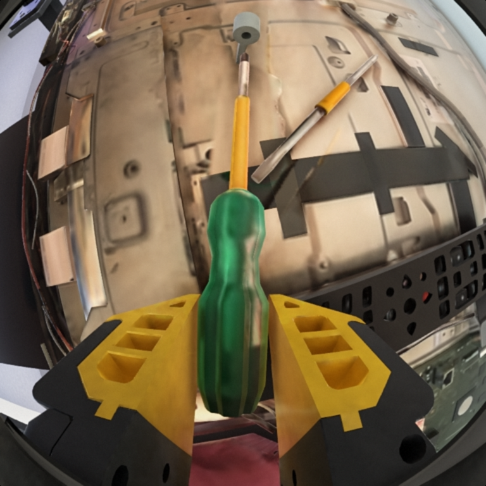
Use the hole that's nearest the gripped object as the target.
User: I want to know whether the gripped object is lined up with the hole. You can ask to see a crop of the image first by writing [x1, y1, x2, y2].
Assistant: [190, 20, 290, 120]
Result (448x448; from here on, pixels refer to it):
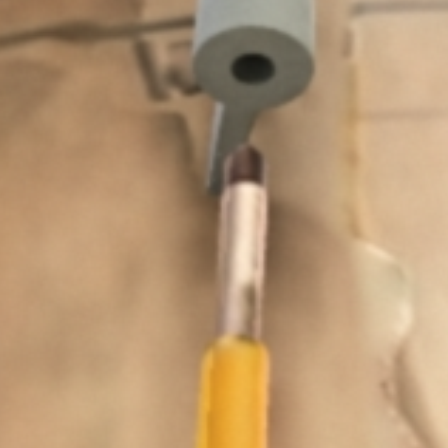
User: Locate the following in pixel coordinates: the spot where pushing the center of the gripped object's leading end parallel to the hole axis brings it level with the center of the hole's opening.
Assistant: (250, 80)
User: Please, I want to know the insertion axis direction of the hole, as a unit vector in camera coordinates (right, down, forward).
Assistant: [0.03, -1.00, 0.04]
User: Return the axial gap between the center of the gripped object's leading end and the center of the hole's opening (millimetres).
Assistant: 17 mm
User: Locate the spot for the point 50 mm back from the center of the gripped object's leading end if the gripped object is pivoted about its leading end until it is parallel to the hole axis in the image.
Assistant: (234, 414)
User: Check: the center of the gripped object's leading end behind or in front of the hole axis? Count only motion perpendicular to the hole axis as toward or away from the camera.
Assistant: Behind
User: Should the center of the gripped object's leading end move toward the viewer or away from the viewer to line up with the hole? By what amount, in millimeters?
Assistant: Toward, 3 mm
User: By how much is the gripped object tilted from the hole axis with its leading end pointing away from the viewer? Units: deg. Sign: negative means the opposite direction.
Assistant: 10
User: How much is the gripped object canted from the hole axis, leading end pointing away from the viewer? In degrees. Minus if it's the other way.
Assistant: 10
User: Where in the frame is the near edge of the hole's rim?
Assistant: (253, 53)
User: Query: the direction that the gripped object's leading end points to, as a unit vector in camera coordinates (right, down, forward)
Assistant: [0.03, -0.98, 0.22]
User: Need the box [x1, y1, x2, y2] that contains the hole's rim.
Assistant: [230, 53, 275, 84]
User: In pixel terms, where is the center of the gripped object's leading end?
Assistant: (247, 148)
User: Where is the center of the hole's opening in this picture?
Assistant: (253, 69)
